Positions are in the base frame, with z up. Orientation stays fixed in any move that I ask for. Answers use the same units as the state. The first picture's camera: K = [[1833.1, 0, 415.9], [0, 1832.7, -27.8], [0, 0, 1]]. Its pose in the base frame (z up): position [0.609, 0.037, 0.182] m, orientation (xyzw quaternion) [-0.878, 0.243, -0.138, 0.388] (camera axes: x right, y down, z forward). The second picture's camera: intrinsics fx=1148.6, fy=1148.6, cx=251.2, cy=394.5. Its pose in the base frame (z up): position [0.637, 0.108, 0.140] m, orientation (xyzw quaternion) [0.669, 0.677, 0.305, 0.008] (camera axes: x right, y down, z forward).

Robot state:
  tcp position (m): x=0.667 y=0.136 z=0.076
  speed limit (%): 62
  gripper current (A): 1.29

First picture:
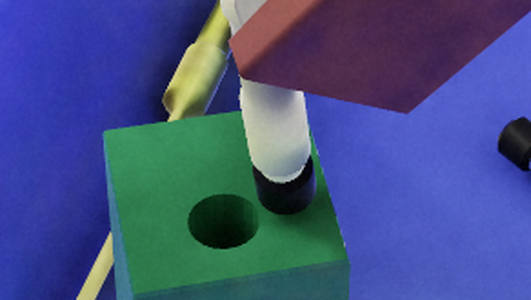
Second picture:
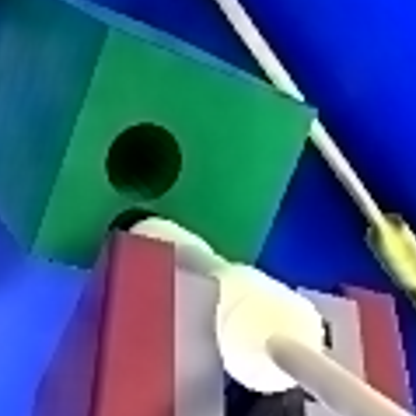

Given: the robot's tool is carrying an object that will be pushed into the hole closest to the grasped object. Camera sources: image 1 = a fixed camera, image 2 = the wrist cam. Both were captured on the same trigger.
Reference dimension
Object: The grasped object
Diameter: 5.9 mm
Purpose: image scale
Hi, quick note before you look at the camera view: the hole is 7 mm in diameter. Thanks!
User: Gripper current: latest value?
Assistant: 1.29 A
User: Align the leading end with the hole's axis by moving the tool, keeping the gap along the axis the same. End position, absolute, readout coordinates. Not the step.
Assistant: x=0.660 y=0.137 z=0.076
